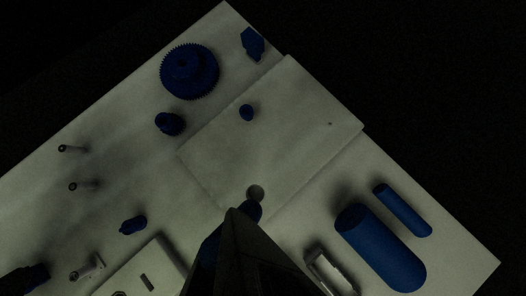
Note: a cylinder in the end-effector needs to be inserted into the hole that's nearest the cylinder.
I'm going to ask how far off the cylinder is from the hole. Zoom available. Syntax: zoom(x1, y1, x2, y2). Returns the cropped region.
zoom(210, 140, 310, 240)
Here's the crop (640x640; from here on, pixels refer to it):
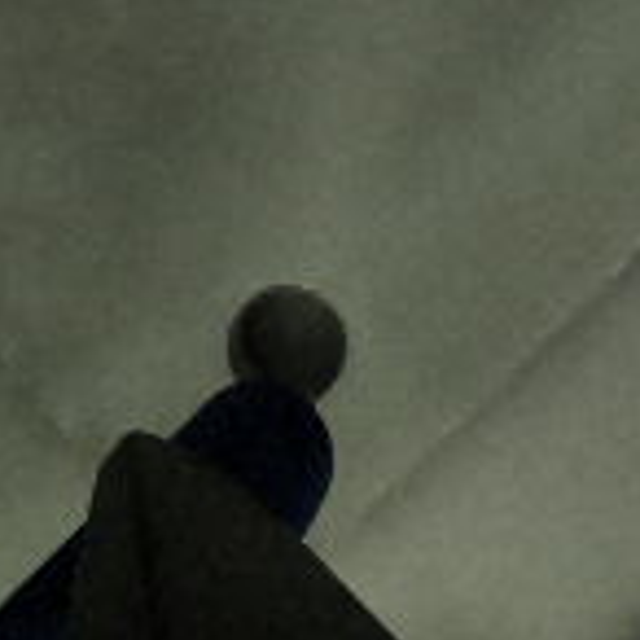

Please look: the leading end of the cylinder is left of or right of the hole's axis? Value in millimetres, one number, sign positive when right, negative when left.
0

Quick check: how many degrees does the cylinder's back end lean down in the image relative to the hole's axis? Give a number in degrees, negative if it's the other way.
8

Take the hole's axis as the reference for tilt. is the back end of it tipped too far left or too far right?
left

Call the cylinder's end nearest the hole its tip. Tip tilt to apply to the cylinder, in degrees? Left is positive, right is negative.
+9°

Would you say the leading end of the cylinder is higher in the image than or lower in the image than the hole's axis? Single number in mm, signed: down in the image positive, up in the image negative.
7

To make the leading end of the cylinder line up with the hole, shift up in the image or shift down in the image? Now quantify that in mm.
up, 7 mm
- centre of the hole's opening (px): x=286, y=345
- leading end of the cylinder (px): x=261, y=454
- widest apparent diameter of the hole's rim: 123 px
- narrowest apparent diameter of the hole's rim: 118 px
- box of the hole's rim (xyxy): [227, 285, 345, 406]
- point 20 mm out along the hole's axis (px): x=272, y=367
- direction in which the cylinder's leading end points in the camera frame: [0.20, 0.01, 0.98]
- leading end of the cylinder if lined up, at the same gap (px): x=258, y=387
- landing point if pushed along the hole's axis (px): x=288, y=396
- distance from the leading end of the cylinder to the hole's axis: 7 mm
